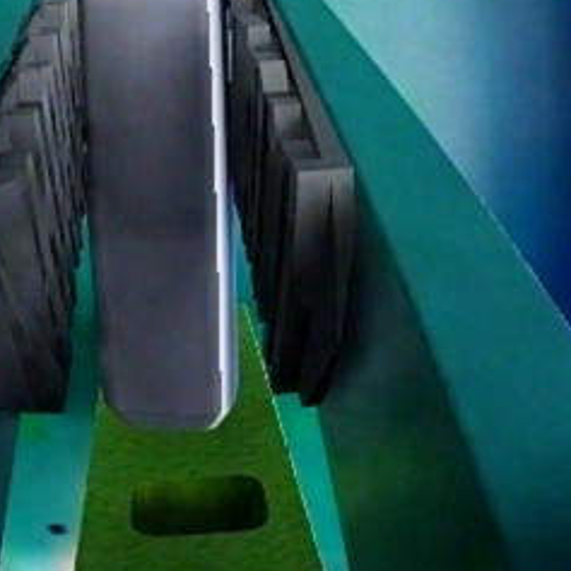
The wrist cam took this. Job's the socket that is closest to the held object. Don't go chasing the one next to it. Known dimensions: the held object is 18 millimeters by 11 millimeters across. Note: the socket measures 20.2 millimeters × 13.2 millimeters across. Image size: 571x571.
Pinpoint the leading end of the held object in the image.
(172, 414)

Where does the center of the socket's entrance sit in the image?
(198, 504)

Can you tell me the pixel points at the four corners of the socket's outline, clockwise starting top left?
(132, 480), (260, 473), (272, 528), (129, 536)

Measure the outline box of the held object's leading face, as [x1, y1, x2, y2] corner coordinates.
[116, 395, 228, 434]

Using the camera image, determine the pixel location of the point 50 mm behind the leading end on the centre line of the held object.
(153, 56)

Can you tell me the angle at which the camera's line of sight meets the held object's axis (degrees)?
56°

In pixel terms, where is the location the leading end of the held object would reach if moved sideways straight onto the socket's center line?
(196, 421)

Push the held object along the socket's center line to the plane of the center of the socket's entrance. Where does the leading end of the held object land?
(176, 496)

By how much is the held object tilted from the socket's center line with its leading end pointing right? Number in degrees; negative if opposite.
0

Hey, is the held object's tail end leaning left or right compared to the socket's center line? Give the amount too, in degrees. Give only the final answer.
0°

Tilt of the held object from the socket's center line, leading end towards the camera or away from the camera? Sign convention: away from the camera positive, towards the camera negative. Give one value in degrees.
-1

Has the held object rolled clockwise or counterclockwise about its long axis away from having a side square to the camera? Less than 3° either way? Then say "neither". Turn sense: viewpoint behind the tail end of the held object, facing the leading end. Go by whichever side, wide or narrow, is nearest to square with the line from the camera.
clockwise

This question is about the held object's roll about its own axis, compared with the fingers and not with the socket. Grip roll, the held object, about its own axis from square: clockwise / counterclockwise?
clockwise

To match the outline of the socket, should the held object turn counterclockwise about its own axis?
yes

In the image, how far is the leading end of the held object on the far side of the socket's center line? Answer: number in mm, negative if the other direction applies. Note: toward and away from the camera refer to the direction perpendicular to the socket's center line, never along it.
2.1

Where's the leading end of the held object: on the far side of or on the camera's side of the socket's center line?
far side
